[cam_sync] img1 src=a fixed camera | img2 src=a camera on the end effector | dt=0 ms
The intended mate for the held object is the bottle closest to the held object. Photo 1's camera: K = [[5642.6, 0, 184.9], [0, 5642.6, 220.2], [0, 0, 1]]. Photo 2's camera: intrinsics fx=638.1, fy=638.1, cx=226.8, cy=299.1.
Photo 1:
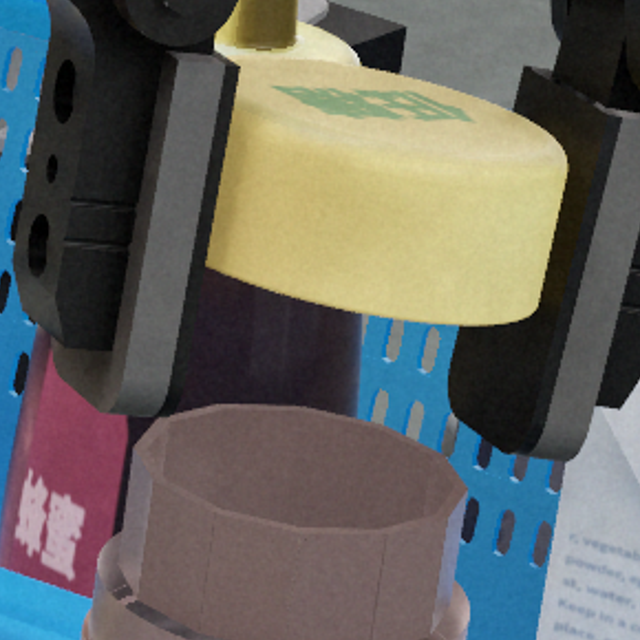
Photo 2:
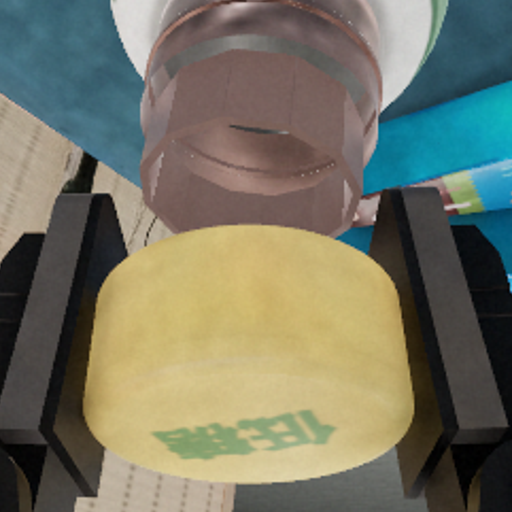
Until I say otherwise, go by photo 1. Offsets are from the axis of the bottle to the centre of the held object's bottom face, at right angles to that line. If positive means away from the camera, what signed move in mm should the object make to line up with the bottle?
-3 mm

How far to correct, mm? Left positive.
1 mm

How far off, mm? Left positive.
-1 mm

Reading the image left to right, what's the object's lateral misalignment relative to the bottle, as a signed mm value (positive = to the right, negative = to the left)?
+1 mm

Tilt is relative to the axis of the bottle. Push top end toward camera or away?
toward

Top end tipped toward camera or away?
away

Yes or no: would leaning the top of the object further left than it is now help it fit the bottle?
yes

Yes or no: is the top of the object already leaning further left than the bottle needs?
no
